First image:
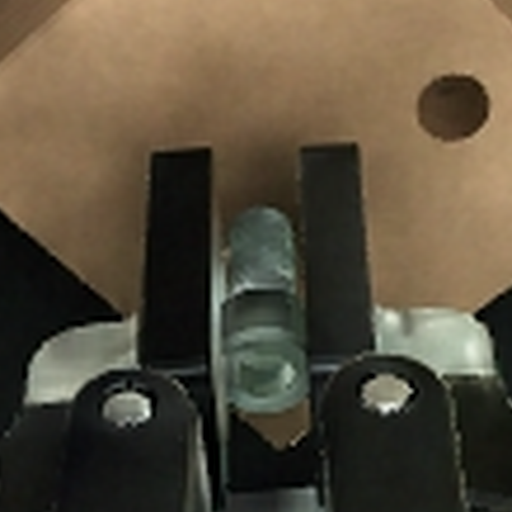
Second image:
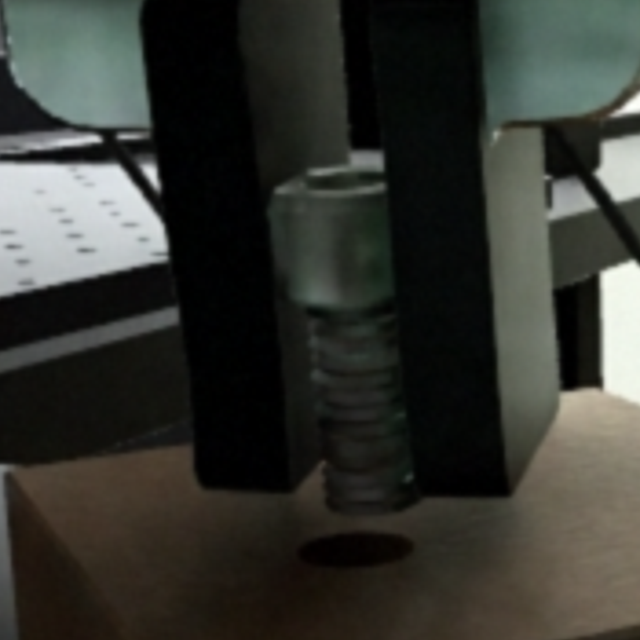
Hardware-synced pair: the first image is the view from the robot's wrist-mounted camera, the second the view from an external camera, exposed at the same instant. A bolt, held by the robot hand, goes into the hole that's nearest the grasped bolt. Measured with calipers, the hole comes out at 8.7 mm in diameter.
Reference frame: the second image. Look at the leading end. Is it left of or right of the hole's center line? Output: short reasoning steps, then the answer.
Leading end at [374, 496], hole at [355, 549]
Gap along the axis ≈ 2.6 mm
Pushed straight in, it lands at [376, 529]
Its miss has a component of 21.6 px right
Scale that way ≈ 13.25 px/mm
Offset = 21.6 / 13.25 = 1.6 mm
Final answer: right
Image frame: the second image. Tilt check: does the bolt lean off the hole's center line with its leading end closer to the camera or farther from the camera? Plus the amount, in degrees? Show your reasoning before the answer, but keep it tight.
If it were straight, the bolt would be seen about 74° from end-on
It's seen about 68° from end-on
Its rear end leans 74 - 68 = 6° closer to the camera, so its leading end points farther from the camera
Final answer: 6° farther
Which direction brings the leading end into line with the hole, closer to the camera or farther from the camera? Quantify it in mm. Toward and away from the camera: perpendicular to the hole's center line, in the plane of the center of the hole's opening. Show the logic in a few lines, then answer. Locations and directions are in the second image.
The second image: leading end at [374, 496], hole at [355, 549]
The first image: leading end at [260, 232], hole at [262, 255]
Let g be the gap along the axis, d the offset away from the second image's camera, and s the offset to the right in the second image
s ≈ 1.6 mm
In the second image it looks 3.9 mm out along the axis: 0.95 g + 0.3 d = 3.9
In the first image it looks -2.7 mm out along the axis: 0.55 g - 0.78 d - 0.3 s = -2.7
Solving: g = 2.6 mm, d = 4.7 mm
Final answer: 4.7 mm closer
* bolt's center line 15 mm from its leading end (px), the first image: [263, 316]
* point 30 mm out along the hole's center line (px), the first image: [266, 407]
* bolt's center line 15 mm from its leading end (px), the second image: [357, 310]
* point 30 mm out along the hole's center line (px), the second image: [334, 145]
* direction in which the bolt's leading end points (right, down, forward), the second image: [0.06, 0.95, 0.29]
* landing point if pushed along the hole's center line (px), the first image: [260, 221]
